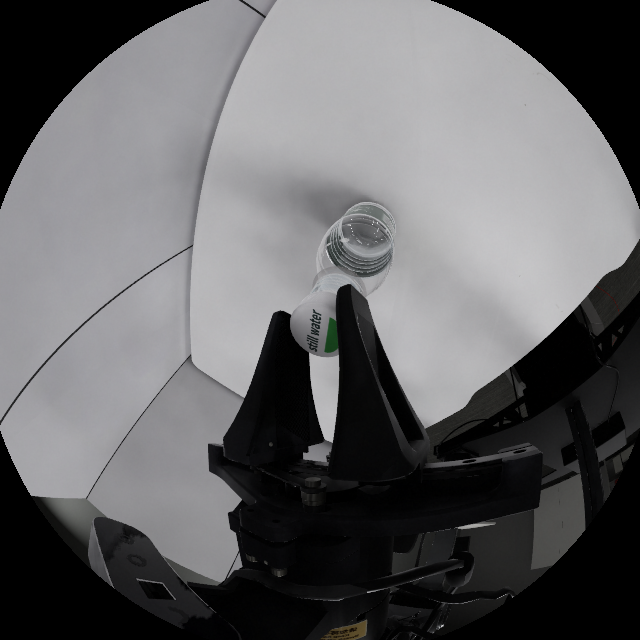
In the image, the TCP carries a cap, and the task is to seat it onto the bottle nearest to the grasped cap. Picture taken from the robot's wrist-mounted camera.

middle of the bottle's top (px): x=330, y=308
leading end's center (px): x=327, y=319
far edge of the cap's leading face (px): x=317, y=340
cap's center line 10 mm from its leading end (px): x=320, y=330
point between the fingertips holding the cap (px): x=318, y=310
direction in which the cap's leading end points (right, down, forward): [0.35, -0.50, 0.79]
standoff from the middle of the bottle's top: 6.3 mm
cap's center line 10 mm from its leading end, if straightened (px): x=321, y=332
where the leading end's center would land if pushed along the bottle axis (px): x=330, y=312
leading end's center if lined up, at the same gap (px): x=327, y=315
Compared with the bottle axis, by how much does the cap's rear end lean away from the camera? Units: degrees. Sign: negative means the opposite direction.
-3.9
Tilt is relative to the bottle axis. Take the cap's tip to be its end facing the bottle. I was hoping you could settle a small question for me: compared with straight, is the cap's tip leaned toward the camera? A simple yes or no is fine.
No
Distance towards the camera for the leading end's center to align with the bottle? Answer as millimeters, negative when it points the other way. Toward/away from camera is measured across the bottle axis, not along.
2.3
